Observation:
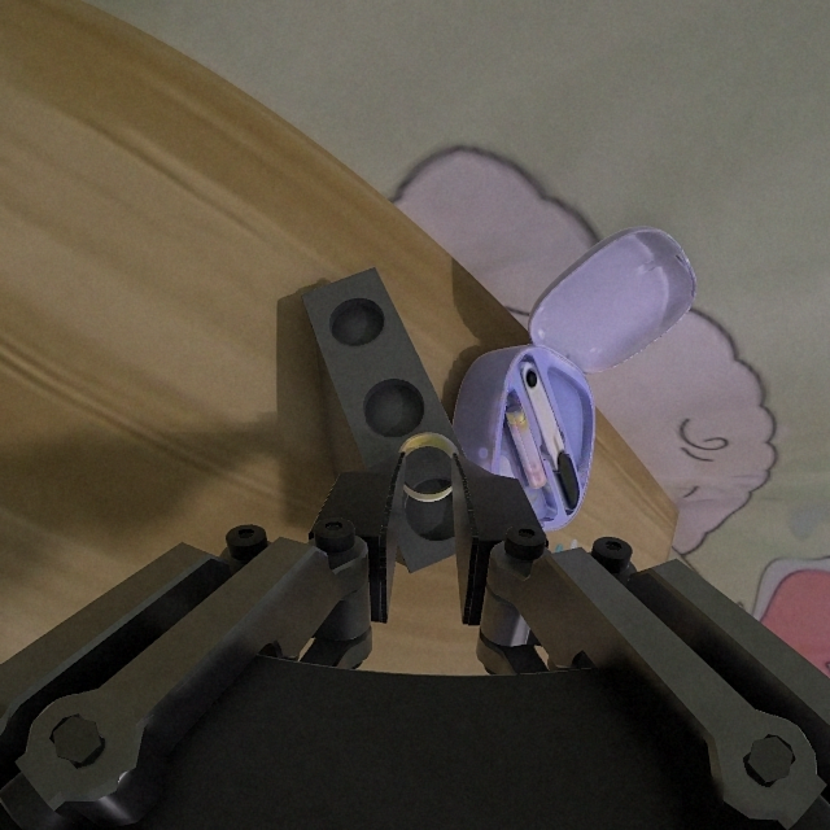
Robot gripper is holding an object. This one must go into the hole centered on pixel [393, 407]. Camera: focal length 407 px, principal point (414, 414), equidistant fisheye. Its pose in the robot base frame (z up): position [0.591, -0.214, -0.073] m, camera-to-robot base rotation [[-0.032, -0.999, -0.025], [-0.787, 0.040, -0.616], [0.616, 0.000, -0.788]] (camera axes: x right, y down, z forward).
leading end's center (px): (428, 472)
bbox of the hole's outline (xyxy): [362, 378, 424, 437]
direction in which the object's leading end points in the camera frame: [0.01, 0.39, 0.92]
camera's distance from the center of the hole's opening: 15.6 cm
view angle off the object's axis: 15°
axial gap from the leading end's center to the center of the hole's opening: 16 mm
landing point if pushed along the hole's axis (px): (426, 479)
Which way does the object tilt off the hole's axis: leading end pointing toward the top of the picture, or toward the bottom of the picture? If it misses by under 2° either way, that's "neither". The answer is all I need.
down
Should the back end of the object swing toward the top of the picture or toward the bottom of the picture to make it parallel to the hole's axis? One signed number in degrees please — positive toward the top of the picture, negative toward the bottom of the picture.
-6
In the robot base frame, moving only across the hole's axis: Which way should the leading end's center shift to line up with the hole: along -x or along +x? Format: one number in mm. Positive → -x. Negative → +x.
-27
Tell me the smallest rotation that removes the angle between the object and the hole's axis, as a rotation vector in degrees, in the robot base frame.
[0, -5, 4]
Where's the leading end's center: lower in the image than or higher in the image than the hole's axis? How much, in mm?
lower, 28 mm
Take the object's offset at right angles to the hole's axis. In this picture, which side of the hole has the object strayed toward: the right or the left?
It has strayed toward the right.
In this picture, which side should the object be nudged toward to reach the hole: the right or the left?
It should be nudged toward the left.
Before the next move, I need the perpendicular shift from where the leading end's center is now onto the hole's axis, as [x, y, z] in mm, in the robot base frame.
[26.6, 3.7, -14.3]
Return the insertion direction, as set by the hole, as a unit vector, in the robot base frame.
[-0.32, -0.58, -0.75]
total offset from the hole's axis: 30 mm
